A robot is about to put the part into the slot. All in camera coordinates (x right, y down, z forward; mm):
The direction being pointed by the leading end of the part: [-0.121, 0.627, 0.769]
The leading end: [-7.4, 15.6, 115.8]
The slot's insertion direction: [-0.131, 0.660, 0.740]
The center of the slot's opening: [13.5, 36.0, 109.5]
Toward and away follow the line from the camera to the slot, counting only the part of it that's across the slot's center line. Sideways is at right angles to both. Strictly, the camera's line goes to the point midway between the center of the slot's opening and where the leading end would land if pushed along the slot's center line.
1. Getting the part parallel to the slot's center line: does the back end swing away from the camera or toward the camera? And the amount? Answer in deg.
3° away
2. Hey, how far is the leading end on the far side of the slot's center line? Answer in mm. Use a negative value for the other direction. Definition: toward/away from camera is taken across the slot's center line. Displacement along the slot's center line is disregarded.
12
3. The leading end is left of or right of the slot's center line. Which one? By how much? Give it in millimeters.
26 mm left
